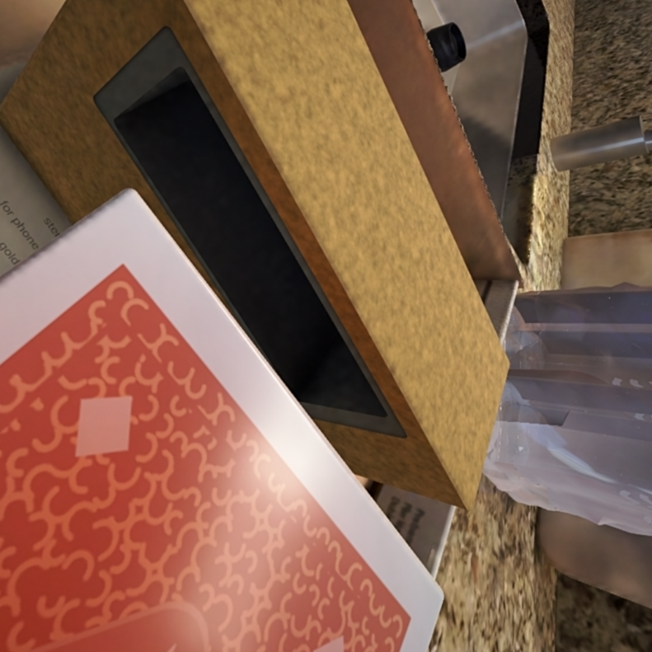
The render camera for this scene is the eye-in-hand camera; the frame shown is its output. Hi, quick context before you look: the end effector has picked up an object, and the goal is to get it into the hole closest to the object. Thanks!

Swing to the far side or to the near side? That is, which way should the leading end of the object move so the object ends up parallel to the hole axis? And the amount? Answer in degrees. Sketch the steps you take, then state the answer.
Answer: If it were straight, the object would be seen about 67° from end-on
It's seen about 71° from end-on
Its rear end leans 71 - 67 = 4° to the far side, so its leading end points to the near side
Answer: 4° to the far side
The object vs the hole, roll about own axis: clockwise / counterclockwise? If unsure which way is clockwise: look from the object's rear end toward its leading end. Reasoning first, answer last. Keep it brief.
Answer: Across its leading end, its midline runs from (104, 204) to (388, 562)
Matched to the hole, that would run from (113, 199) to (373, 554)
So it's rolled about 5° counterclockwise
Answer: counterclockwise
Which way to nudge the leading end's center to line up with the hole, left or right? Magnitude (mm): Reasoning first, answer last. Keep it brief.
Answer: Leading end at (265, 406), hole at (252, 271)
Gap along the axis ≈ 21.4 mm
Pushed straight in, it lands at (336, 301)
Its miss has a component of 83.6 px right
Scale that way ≈ 5.92 px/mm
Offset = 83.6 / 5.92 = 14.1 mm
Answer: 14.1 mm left
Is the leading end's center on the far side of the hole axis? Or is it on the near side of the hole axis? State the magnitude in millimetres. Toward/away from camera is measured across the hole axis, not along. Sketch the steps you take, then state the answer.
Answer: Leading end at (265, 406), hole at (252, 271)
Gap along the axis ≈ 21.4 mm
Pushed straight in, it lands at (336, 301)
Its miss has a component of 28.6 px to the near side
Scale that way ≈ 3.52 px/mm
Offset = 28.6 / 3.52 = 8.1 mm
Answer: 8.1 mm to the near side
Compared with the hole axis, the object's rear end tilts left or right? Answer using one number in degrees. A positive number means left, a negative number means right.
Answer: +1
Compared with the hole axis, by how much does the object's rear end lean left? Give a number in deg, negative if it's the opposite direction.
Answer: +1
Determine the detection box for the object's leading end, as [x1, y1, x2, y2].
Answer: [82, 181, 448, 593]
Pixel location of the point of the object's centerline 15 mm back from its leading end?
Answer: (189, 514)
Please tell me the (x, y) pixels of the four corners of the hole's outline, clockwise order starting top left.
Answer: (111, 120), (183, 62), (389, 418), (295, 400)
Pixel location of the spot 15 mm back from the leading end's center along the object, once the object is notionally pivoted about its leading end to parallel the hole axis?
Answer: (192, 515)
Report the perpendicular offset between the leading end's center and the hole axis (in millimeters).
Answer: 16.3
